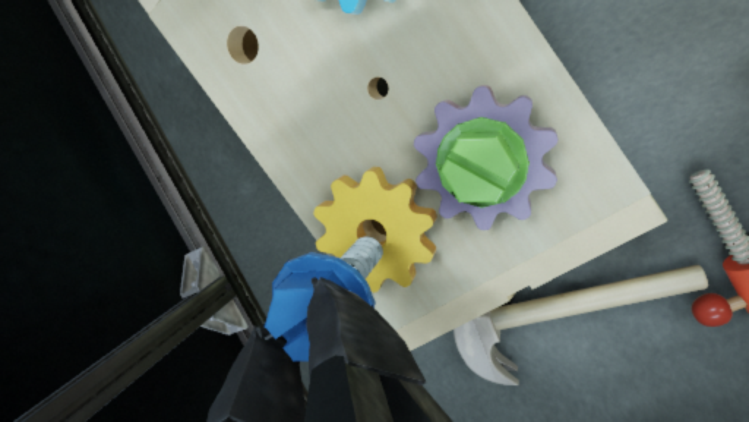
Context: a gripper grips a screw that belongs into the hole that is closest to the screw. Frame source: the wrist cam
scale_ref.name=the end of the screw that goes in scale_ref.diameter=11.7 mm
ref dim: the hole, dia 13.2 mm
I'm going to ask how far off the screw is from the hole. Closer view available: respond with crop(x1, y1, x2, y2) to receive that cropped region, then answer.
crop(300, 190, 450, 340)
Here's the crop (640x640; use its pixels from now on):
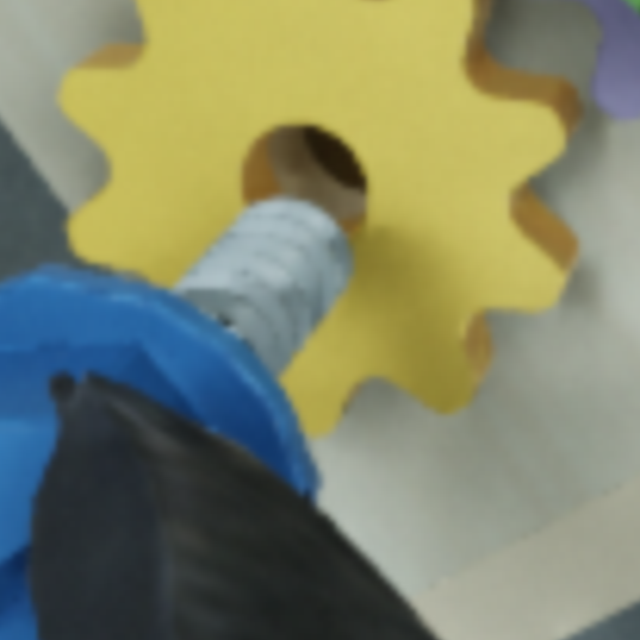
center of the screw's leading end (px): (301, 251)
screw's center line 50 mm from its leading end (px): (74, 527)
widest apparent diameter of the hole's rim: 135 px
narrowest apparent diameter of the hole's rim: 119 px
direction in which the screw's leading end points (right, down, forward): [0.31, -0.31, 0.90]
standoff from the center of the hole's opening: 16.7 mm
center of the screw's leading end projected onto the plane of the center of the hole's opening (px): (354, 188)

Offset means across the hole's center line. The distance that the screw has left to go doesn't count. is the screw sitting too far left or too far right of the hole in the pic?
too far right

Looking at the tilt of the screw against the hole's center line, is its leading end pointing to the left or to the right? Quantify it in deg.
right, 0.2°
